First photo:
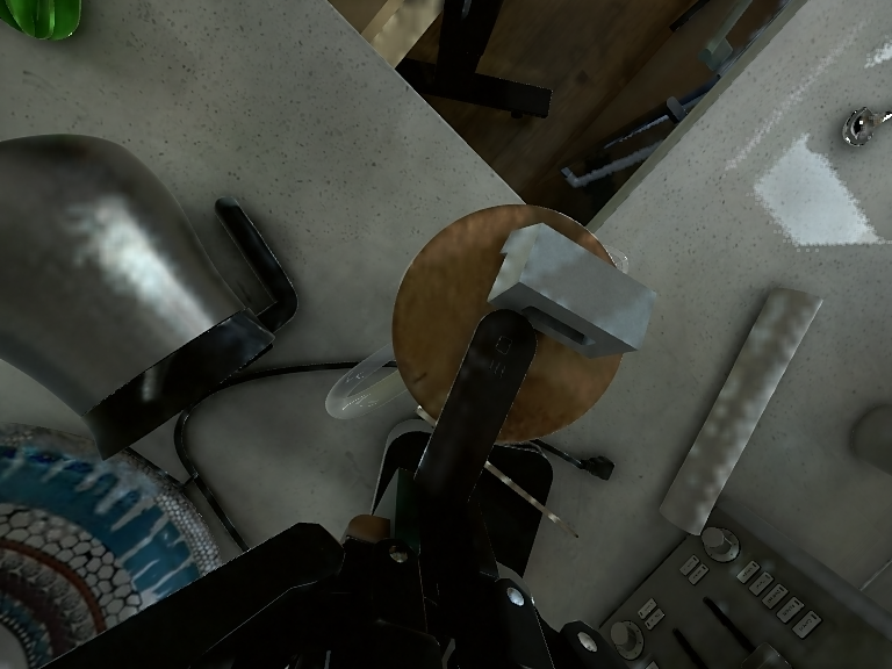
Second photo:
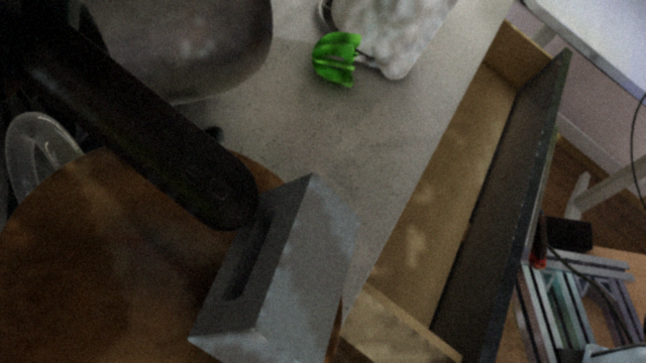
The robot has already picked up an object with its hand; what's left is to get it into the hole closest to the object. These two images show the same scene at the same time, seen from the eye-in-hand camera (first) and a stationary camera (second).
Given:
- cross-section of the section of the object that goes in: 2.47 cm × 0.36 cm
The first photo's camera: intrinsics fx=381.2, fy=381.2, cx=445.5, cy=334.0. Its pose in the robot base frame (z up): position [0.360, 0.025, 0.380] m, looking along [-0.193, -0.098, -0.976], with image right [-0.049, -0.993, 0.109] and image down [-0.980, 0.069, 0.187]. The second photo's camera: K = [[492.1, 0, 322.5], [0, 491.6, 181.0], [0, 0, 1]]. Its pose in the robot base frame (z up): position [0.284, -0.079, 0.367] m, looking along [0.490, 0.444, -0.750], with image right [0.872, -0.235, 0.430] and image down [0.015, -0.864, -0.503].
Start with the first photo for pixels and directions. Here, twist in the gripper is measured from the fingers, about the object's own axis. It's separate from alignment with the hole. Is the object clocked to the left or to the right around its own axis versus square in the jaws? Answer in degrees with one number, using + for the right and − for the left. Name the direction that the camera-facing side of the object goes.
+1
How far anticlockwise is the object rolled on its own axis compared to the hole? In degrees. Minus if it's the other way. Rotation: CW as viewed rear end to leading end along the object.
0
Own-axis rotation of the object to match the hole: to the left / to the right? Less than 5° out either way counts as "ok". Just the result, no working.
ok
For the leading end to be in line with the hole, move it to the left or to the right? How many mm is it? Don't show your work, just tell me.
15.6 mm right
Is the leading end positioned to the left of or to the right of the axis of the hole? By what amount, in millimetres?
15.6 mm left
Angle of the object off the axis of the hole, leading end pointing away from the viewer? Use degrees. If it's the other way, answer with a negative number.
-3
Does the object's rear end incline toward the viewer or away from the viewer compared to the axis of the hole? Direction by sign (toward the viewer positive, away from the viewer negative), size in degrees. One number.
-3
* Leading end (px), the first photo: [518, 313]
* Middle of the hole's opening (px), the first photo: [558, 326]
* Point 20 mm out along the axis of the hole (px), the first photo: [541, 374]
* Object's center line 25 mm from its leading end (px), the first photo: [491, 373]
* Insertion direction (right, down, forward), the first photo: [0.40, -0.87, 0.28]
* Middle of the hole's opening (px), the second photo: [250, 253]
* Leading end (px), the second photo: [253, 215]
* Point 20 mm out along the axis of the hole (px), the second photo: [196, 210]
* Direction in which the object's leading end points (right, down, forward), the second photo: [0.67, 0.62, 0.42]
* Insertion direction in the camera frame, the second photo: [0.62, 0.63, 0.47]
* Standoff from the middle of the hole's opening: 1.0 mm
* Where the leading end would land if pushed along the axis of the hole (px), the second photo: [255, 217]
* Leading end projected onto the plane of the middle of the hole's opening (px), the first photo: [519, 311]
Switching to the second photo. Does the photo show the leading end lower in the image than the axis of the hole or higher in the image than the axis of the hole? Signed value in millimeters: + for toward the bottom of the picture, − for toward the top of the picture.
-8.9
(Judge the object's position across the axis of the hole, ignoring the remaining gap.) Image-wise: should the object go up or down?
Down
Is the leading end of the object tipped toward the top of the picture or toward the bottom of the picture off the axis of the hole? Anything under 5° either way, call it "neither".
neither
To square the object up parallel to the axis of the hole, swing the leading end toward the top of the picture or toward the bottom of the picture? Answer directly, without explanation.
Down
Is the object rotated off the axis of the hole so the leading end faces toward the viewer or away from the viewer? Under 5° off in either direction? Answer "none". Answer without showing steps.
none
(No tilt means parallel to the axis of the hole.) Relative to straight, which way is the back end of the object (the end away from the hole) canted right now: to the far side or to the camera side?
Far side
